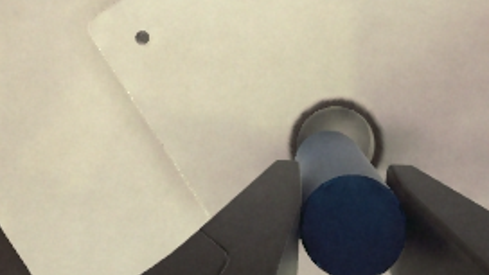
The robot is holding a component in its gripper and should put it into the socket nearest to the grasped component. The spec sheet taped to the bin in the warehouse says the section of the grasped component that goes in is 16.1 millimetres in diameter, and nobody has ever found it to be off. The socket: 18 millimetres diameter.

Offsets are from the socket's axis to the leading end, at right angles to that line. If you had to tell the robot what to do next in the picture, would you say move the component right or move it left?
I'd say move it right.
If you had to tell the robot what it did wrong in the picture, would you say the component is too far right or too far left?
I'd say it's too far left.
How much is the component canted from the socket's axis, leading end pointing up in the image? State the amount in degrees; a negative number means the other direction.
0
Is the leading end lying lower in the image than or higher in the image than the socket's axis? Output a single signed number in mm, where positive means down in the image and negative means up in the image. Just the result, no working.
3.9
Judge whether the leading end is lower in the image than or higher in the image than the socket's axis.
lower
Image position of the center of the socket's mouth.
(336, 145)
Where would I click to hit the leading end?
(329, 165)
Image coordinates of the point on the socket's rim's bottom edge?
(335, 184)
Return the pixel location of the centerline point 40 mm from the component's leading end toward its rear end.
(347, 212)
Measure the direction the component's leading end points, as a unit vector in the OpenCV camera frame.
[0.03, -0.04, 1.00]
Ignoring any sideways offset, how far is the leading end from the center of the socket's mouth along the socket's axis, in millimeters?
Hard to tell from nearly end-on: roughly 0 to 11 mm. A look from the side would help.
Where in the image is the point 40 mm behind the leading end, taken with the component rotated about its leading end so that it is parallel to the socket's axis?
(348, 211)
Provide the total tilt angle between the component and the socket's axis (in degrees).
0°
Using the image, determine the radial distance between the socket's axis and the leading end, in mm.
4.3 mm
